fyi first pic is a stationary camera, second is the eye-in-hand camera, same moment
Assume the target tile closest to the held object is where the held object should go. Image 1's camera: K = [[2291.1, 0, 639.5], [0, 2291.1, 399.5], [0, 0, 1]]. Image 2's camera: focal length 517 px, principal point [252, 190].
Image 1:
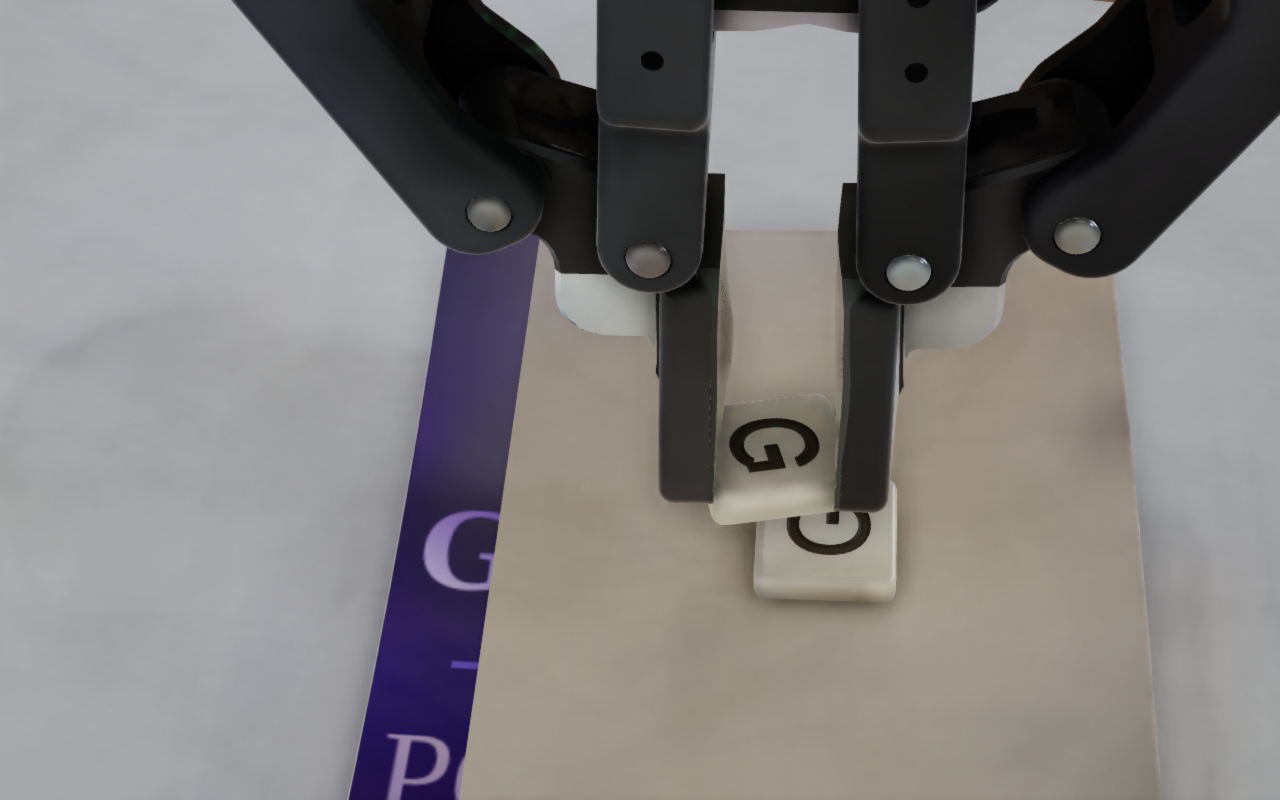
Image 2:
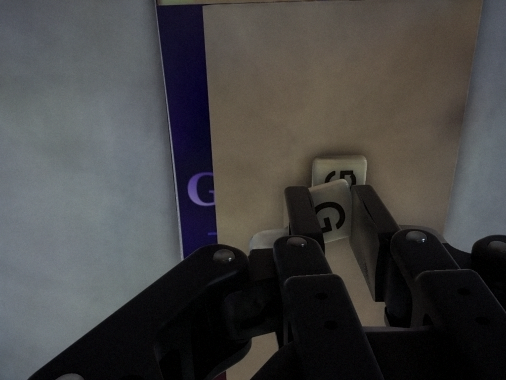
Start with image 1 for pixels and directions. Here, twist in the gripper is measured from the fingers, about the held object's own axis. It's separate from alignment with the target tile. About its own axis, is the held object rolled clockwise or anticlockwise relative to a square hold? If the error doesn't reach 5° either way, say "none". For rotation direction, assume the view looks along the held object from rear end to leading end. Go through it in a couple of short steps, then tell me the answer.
Across its leading end, its midline runs from [699, 480] to [842, 462]
Square in the fingers, that would run from [698, 468] to [844, 474]
So it's rolled about 14° anticlockwise
Answer: Anticlockwise
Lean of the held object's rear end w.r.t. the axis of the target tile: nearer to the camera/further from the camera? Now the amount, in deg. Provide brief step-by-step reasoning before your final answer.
If it were straight, the held object would be seen about 40° from end-on
It's seen about 50° from end-on
Its rear end leans 50 - 40 = 10° further from the camera, so its leading end points nearer to the camera
Answer: Further, 10°
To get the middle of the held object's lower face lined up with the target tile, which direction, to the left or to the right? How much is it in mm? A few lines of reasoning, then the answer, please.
Leading end at [771, 471], target tile at [826, 527]
Gap along the axis ≈ 14.7 mm
Pushed straight on, it lands at [771, 540]
Its miss has a component of 54.4 px to the left
Scale that way ≈ 7.31 px/mm
Offset = 54.4 / 7.31 = 7.4 mm
Answer: Right, 7.4 mm
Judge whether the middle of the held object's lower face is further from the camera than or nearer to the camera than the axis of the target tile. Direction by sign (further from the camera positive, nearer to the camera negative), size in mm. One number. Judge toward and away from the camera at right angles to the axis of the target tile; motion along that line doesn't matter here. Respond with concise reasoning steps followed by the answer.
Image 1: leading end at [771, 471], target tile at [826, 527]
Image 2: leading end at [324, 210], target tile at [339, 184]
Let g be the gap along the axis, d the offset away from image 1's camera, and s the offset to the right in image 1
s ≈ -7.5 mm
In image 1 it looks 7.2 mm out along the axis: 0.63 g + 0.78 d + 0.01 s = 7.2
In image 2 it looks 6.9 mm out along the axis: 0.48 g - 0.83 d + 0.29 s = 6.9
Solving: g = 14.6 mm, d = -2.5 mm
Answer: -2.5
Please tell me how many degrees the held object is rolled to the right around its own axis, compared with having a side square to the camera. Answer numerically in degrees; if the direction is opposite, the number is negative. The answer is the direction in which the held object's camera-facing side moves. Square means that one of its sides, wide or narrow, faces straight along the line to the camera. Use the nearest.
14
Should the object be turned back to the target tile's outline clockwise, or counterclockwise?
clockwise
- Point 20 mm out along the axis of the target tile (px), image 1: [828, 431]
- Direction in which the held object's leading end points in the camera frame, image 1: [0.01, 0.79, 0.62]
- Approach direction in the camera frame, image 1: [0.05, 0.67, 0.74]
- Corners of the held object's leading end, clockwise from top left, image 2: [290, 192], [345, 177], [357, 228], [304, 243]
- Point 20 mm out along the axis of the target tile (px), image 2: [349, 211]
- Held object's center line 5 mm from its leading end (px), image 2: [326, 215]
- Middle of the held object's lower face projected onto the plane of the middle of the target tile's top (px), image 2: [318, 191]
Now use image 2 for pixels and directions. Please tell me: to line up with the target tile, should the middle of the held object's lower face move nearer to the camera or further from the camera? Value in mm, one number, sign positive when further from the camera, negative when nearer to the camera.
-0.2
